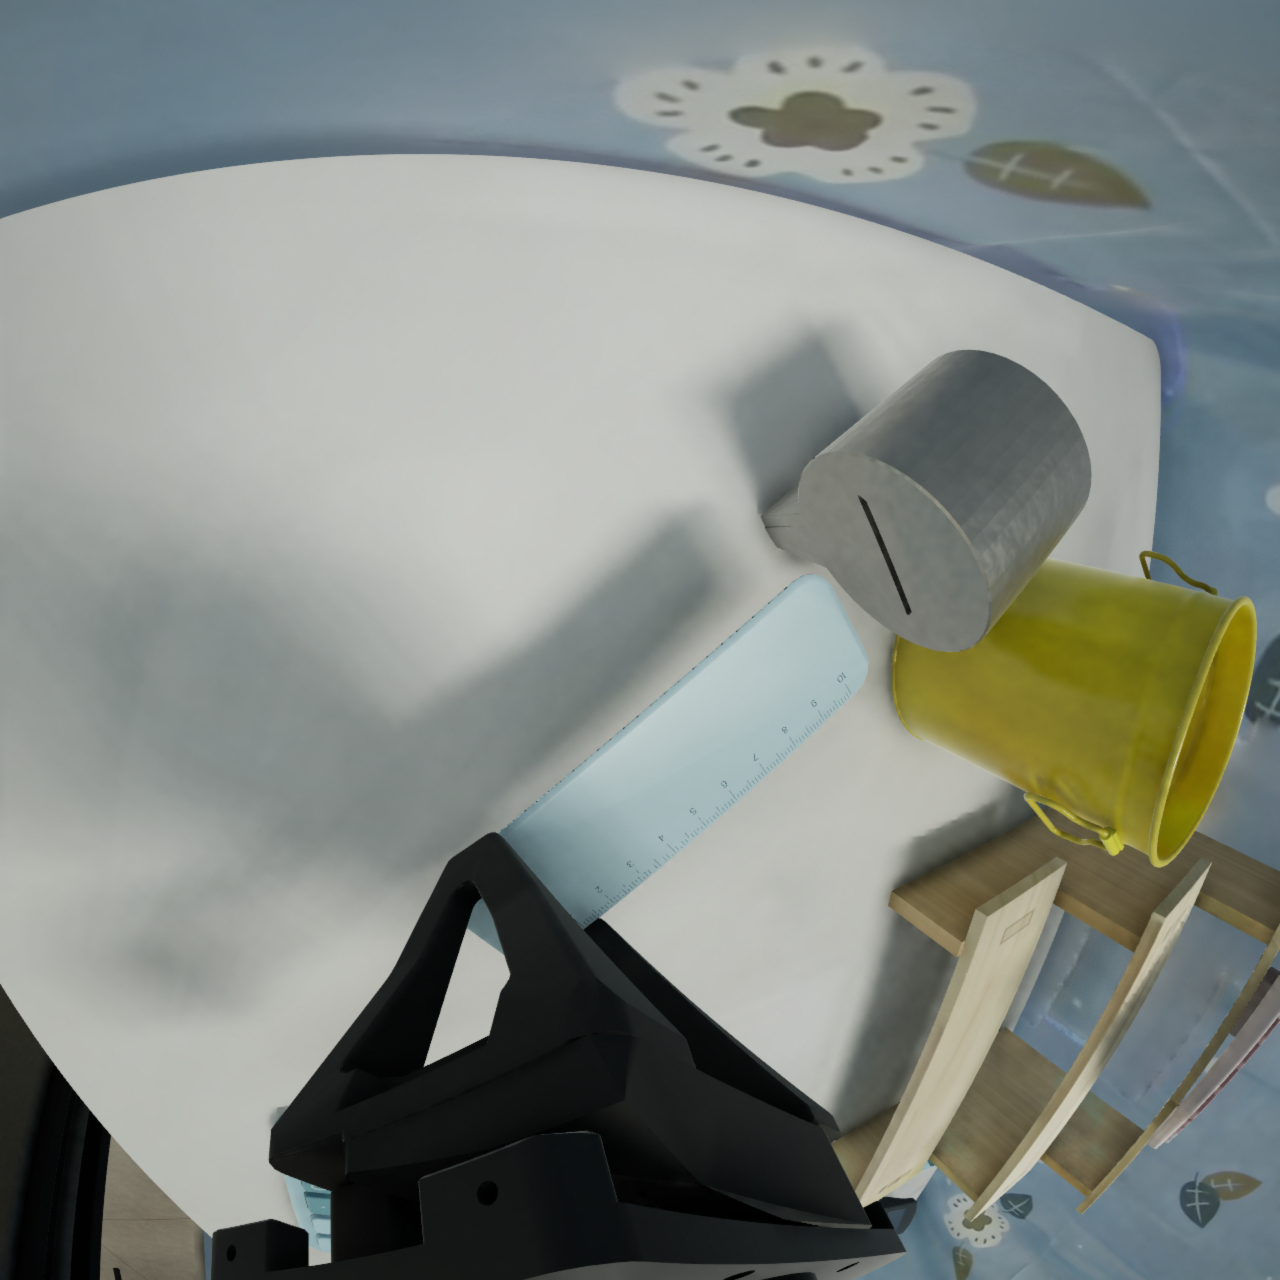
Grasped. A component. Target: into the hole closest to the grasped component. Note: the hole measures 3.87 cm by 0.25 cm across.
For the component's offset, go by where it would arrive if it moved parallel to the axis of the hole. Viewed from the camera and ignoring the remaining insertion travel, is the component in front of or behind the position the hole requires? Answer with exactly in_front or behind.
behind
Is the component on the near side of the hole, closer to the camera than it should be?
No
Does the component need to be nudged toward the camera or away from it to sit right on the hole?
Toward it
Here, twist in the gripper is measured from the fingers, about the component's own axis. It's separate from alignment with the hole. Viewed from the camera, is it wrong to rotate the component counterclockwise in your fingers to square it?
Yes
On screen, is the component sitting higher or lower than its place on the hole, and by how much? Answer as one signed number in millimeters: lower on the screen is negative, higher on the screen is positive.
-4 mm
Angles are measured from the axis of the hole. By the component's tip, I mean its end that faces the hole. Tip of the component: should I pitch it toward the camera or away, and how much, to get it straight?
Away, 4°
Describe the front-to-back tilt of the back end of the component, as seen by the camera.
Leaning away from the camera
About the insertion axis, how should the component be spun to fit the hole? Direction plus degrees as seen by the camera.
CW 2°
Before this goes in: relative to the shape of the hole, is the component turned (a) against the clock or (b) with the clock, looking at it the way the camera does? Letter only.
a
